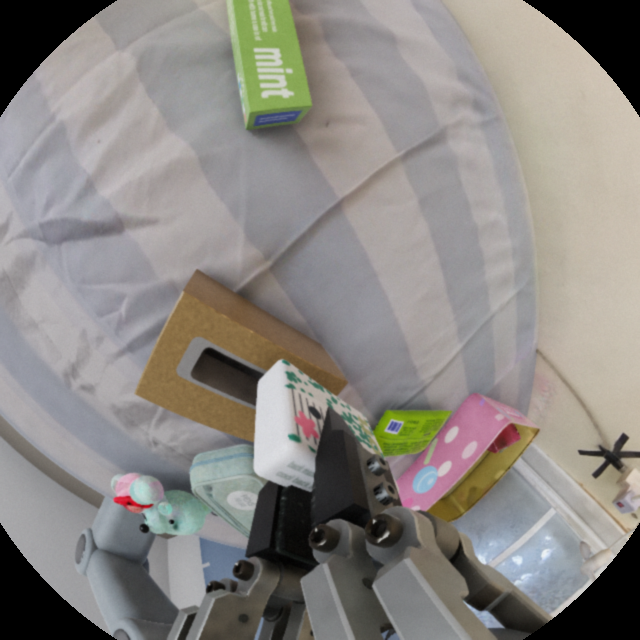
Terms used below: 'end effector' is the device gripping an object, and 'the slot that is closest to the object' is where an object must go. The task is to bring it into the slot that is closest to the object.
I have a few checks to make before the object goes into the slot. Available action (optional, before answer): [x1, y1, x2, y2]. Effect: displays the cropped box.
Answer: [130, 210, 510, 590]
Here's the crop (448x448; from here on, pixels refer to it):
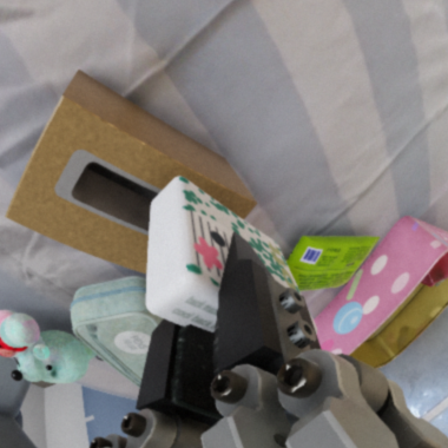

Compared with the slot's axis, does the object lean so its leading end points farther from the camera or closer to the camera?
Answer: Farther

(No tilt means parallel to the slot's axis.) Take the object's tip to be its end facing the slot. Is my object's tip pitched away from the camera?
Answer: Yes.

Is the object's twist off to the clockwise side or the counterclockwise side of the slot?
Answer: clockwise

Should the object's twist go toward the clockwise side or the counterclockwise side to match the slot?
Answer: counterclockwise

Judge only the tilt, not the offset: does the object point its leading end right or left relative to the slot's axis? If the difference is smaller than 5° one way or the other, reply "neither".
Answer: Right

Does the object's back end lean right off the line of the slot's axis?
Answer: No

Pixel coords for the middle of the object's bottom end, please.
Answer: (218,225)

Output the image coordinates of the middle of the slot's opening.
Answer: (139,207)

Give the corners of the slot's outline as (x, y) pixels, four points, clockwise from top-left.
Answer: (89,159), (204,214), (180,243), (68,196)

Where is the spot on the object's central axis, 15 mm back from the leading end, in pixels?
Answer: (224,249)

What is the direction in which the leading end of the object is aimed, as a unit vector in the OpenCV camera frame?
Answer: [-0.16, -0.35, 0.92]

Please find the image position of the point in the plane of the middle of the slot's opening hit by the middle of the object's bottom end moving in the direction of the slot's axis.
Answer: (204,195)

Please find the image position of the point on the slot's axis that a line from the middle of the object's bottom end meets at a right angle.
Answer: (144,239)
